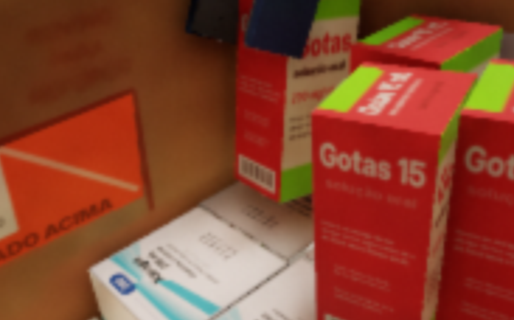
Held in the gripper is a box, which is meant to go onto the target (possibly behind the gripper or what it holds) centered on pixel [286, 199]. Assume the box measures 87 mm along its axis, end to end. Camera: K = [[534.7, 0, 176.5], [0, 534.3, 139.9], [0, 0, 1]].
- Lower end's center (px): (287, 180)
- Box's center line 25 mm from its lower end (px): (290, 132)
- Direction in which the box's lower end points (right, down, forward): [0.01, 0.94, 0.35]
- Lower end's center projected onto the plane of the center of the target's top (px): (288, 200)
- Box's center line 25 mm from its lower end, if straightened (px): (284, 135)
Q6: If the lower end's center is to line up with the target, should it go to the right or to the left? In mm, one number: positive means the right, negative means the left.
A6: -1
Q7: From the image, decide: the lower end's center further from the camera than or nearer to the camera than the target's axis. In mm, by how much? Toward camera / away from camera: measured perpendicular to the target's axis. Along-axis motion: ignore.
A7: Can't tell exactly from this view: somewhere between 5 mm nearer and 5 mm further. I'd look again from closer, or from another side.
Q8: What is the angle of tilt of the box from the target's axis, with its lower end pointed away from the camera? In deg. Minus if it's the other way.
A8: -9
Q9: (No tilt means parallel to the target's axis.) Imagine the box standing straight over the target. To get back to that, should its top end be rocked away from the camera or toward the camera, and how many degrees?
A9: Toward the camera, 9 degrees.
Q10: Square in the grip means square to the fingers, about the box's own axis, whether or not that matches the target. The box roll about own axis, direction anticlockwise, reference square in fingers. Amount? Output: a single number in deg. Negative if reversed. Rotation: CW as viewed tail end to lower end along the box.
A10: 1
